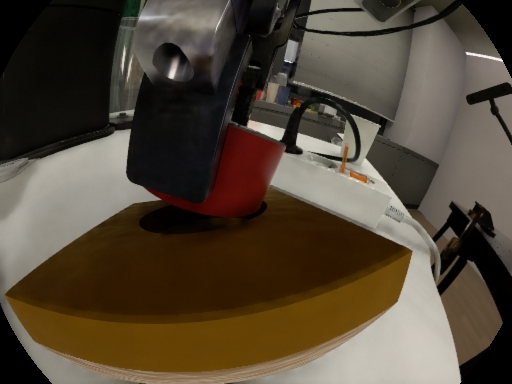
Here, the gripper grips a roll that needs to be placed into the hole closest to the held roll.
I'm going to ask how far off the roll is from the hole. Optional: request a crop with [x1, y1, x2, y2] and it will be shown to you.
[30, 50, 330, 350]
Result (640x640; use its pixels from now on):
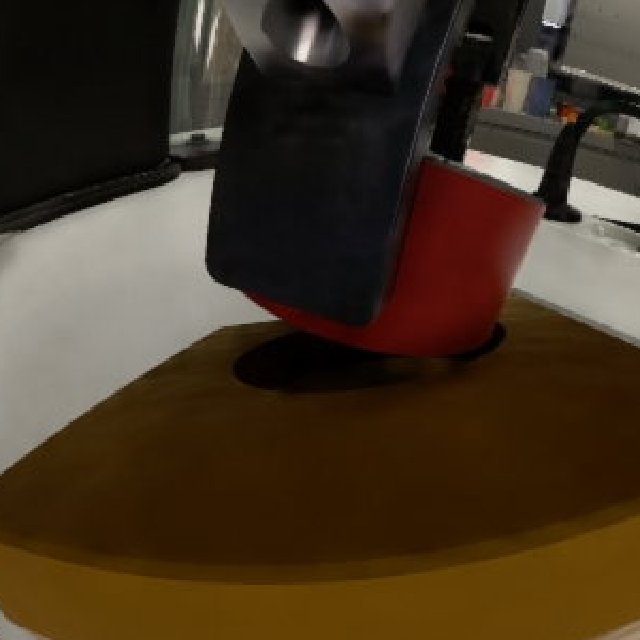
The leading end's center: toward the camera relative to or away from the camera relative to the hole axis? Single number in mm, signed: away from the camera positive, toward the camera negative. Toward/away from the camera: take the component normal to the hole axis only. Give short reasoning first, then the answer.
Leading end at (358, 277), hole at (367, 341)
Gap along the axis ≈ 12.9 mm
Pushed straight in, it lands at (367, 345)
Its miss has a component of 4.0 px toward the camera
Scale that way ≈ 1.26 px/mm
Offset = 4.0 / 1.26 = 3.2 mm
Answer: -3.2
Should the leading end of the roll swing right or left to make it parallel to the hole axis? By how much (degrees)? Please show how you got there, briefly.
Leading end at (358, 277)
10 mm back along its center line: (375, 226)
If it were straight, that would be at (352, 222)
The difference has a component of 22.0 px right
At about 5.58 px/mm, that's 22.0 / 5.58 = 3.9 mm
Its tail end leans asin(3.9 / 10) = 23° that way, so its leading end points left
Answer: right, 23°
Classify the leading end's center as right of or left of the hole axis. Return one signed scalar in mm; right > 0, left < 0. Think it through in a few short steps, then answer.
Leading end at (358, 277), hole at (367, 341)
Gap along the axis ≈ 12.9 mm
Pushed straight in, it lands at (367, 345)
Its miss has a component of 0.9 px left
Scale that way ≈ 5.18 px/mm
Offset = 0.9 / 5.18 = 0.2 mm
Answer: -0.2
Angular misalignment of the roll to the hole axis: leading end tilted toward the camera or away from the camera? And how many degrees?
away, 18°
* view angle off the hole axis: 76°
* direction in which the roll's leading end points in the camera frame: [-0.39, 0.87, 0.30]
